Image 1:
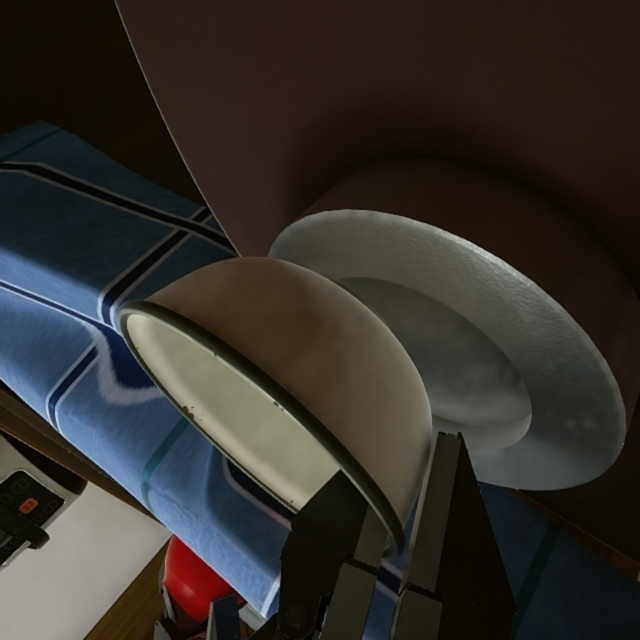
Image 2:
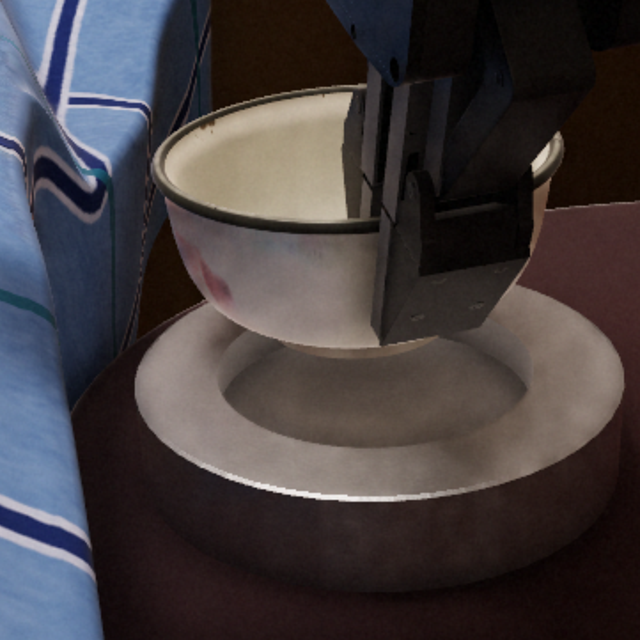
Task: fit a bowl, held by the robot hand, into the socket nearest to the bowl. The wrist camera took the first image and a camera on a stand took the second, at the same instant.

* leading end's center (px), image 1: (340, 331)
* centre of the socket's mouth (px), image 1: (405, 371)
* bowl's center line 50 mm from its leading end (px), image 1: (247, 440)
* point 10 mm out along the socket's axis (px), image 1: (391, 392)
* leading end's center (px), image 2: (357, 316)
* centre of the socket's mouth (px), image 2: (371, 366)
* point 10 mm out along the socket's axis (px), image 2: (371, 332)
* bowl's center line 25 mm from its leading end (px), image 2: (354, 234)
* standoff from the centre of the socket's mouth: 1.3 mm
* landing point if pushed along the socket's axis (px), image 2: (357, 320)
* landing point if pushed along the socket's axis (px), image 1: (342, 329)
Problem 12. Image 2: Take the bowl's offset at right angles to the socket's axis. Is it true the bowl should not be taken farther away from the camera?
Yes
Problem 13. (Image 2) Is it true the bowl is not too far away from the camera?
No
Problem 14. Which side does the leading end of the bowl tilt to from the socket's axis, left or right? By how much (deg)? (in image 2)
0 degrees
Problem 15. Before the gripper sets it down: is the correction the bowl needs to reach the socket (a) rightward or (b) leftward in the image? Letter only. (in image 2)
a
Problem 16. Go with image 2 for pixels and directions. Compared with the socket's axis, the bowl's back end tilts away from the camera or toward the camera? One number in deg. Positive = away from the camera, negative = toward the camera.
+1
